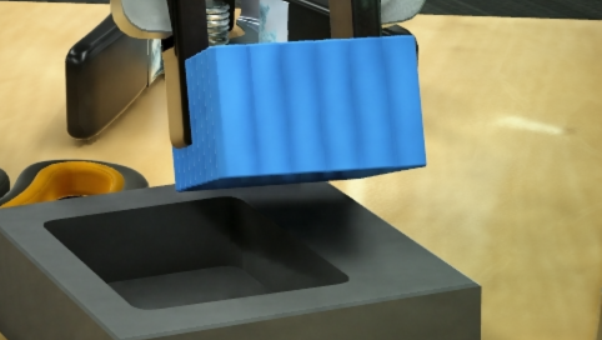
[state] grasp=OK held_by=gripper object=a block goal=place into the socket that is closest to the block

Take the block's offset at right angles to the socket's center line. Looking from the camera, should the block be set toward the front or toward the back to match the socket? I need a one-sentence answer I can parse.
It should be set toward the front.
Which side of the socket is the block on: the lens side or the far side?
the far side
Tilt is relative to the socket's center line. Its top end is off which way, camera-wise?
Away from the camera.
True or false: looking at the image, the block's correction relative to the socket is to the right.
False
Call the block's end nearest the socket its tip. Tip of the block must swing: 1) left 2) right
1
